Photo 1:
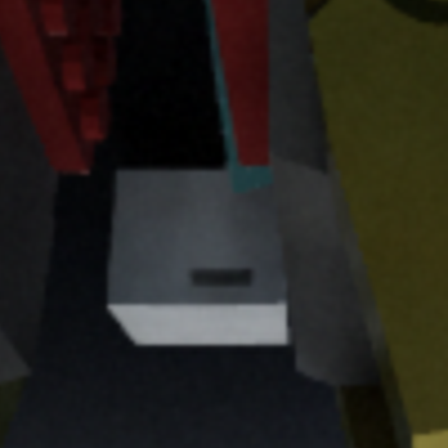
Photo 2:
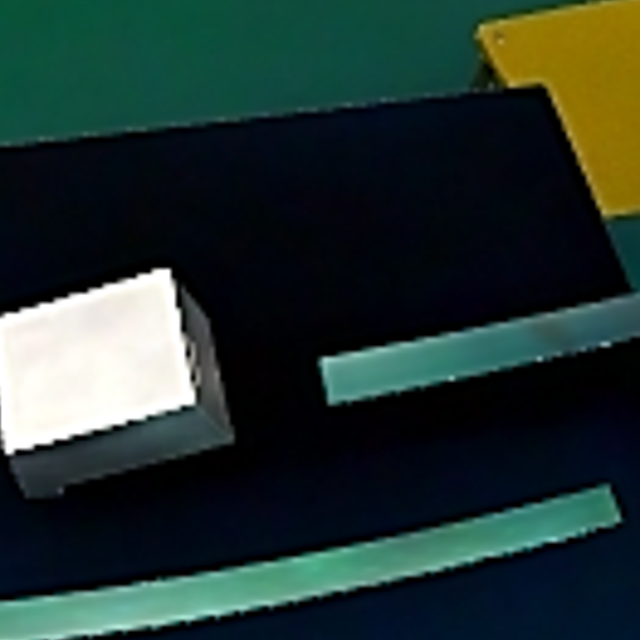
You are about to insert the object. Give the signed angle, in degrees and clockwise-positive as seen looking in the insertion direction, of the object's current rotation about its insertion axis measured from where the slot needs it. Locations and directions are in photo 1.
-17°

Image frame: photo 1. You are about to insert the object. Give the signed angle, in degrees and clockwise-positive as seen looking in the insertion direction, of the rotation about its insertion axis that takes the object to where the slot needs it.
+17°

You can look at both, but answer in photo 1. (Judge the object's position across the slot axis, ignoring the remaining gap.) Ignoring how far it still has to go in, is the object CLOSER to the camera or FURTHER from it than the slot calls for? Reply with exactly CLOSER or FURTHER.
FURTHER

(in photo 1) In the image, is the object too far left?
No

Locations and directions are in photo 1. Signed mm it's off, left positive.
-7.7 mm

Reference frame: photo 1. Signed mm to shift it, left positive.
7.7 mm

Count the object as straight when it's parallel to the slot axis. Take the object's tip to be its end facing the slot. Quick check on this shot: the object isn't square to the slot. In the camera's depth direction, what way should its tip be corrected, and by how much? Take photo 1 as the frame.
Away from the camera, 21°
